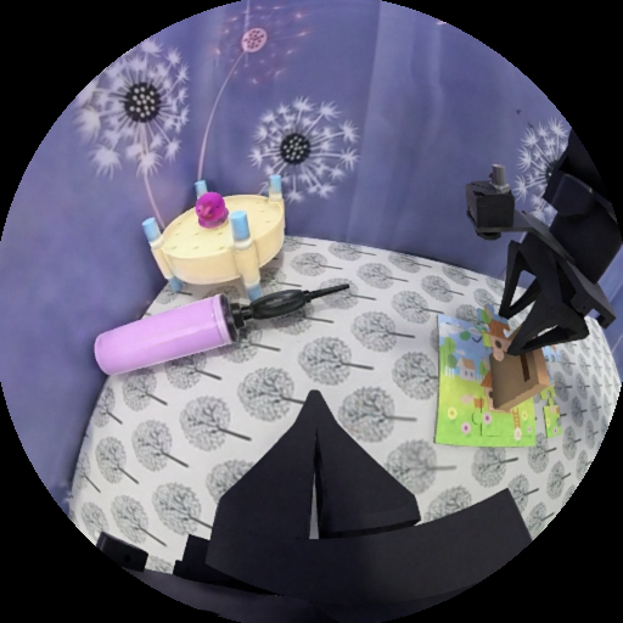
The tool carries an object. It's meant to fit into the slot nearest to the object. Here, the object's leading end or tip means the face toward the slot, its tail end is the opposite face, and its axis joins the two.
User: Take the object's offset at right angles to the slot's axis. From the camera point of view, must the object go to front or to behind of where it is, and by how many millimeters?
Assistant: To front, 18 mm
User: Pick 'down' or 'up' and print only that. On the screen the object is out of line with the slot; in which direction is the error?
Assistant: up
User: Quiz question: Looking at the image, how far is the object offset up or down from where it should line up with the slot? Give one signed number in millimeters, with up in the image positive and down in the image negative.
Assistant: +17 mm
